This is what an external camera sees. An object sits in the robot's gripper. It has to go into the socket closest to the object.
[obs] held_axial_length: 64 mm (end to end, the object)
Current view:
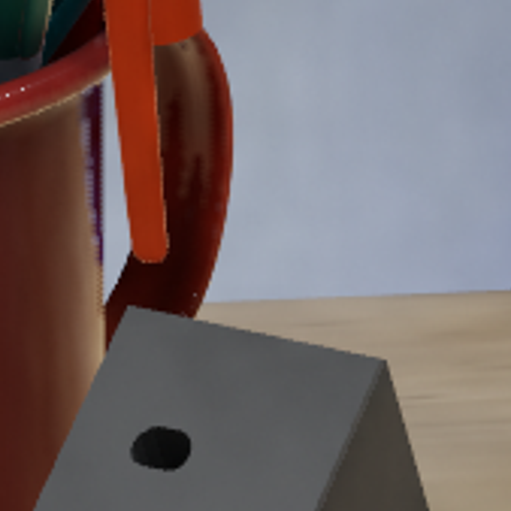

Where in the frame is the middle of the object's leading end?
x=151, y=261

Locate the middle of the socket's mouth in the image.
x=161, y=448

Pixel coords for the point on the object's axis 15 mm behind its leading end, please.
x=138, y=122

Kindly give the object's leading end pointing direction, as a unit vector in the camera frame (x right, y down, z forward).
[0.06, 0.89, 0.44]

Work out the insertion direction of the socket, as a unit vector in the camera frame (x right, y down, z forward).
[0.14, 0.56, 0.82]

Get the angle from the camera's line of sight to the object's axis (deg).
66

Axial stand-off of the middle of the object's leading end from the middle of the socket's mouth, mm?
22.0 mm

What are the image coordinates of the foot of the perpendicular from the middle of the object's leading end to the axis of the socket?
x=119, y=321

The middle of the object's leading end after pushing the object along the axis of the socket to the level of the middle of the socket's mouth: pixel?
x=192, y=389

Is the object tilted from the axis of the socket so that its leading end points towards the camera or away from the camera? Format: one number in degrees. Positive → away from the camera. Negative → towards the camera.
-27

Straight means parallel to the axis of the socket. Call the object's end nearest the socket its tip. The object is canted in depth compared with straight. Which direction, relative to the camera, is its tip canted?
Toward the camera

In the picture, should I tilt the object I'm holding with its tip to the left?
No

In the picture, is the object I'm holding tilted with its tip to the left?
Yes

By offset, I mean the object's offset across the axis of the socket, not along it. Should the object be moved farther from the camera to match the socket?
No

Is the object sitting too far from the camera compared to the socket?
Yes
